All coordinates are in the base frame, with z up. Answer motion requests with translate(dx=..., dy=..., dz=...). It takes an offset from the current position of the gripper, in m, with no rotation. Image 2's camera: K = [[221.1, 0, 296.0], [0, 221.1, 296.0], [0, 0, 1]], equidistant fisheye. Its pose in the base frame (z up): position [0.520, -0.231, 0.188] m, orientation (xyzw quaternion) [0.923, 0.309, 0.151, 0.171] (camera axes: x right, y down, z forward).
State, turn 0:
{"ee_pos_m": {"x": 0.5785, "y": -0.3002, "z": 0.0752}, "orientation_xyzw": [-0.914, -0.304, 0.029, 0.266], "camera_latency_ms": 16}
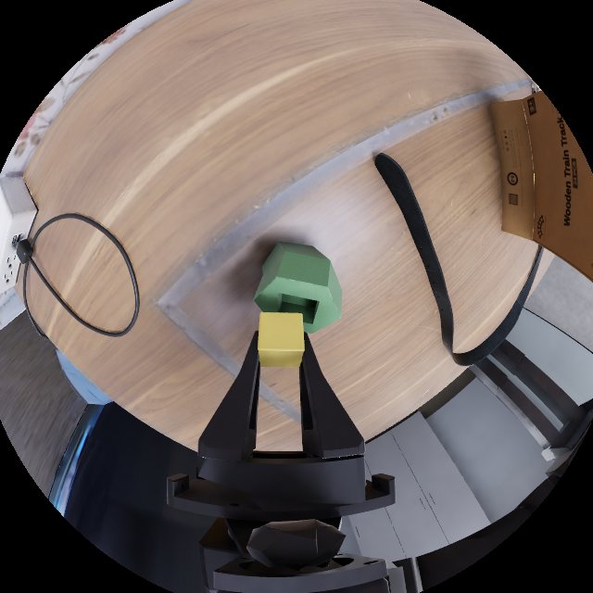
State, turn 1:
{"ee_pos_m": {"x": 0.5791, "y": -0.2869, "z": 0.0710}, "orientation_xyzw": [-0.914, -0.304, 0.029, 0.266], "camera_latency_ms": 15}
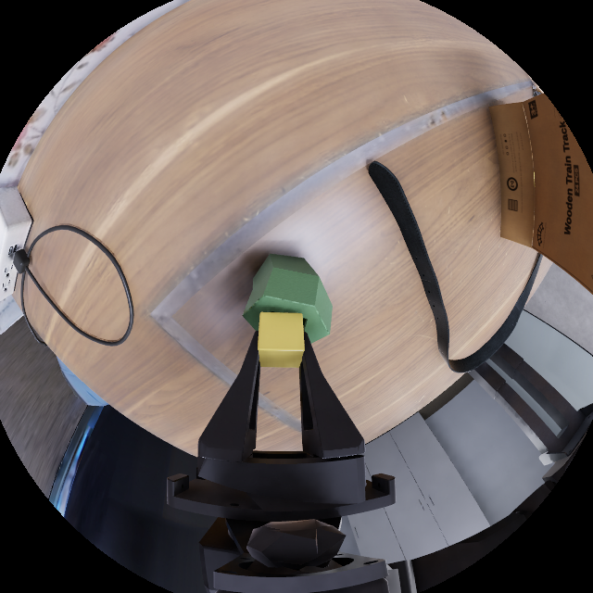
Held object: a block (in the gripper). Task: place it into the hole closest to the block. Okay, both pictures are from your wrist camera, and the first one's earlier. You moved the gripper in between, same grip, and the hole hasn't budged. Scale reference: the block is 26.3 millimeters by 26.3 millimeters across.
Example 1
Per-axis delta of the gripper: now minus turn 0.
{"x": 0.0006, "y": 0.0133, "z": -0.0042}

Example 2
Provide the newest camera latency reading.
15 ms

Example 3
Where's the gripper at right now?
{"x": 0.5791, "y": -0.2869, "z": 0.0710}
